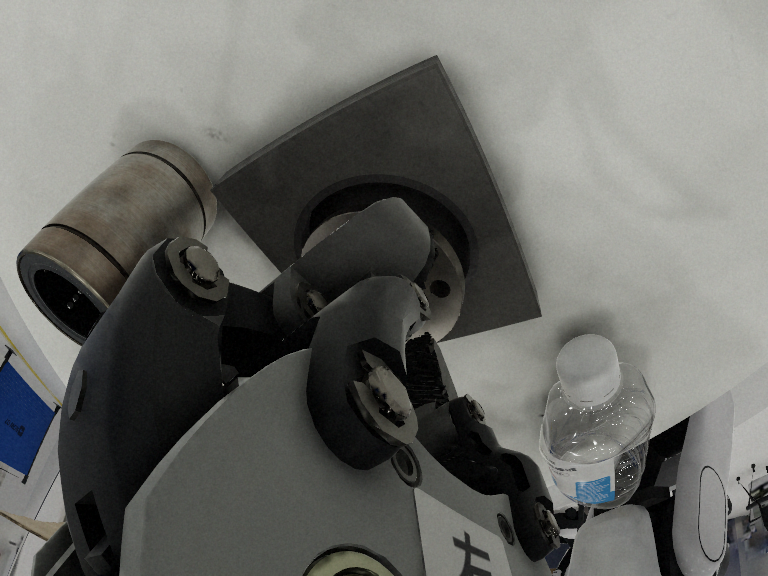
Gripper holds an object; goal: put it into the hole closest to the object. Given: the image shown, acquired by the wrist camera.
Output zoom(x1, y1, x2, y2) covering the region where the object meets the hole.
zoom(200, 150, 490, 440)
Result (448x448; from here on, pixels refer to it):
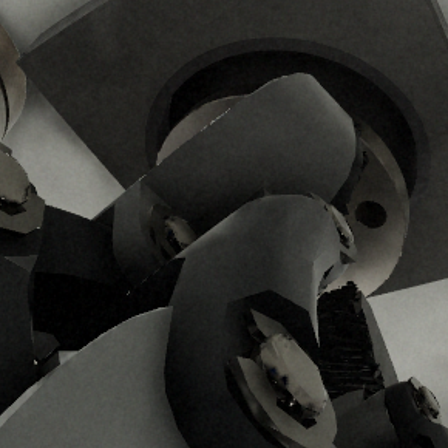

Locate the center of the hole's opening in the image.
[284, 166]

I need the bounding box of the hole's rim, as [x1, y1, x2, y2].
[157, 50, 416, 254]

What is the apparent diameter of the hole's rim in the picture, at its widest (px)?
263 px

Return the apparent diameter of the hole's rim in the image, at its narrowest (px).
201 px

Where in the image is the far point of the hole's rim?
[268, 251]

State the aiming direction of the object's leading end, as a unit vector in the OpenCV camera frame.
[0.29, -0.58, 0.76]

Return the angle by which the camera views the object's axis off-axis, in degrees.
39°

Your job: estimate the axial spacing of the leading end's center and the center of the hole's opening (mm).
11 mm

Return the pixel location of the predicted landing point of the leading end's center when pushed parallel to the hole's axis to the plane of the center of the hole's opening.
[287, 169]

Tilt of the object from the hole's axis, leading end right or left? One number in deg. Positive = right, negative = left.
11

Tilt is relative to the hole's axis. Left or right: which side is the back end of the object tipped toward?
Left

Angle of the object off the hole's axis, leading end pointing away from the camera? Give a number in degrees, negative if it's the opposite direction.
6

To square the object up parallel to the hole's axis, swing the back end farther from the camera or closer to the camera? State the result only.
farther
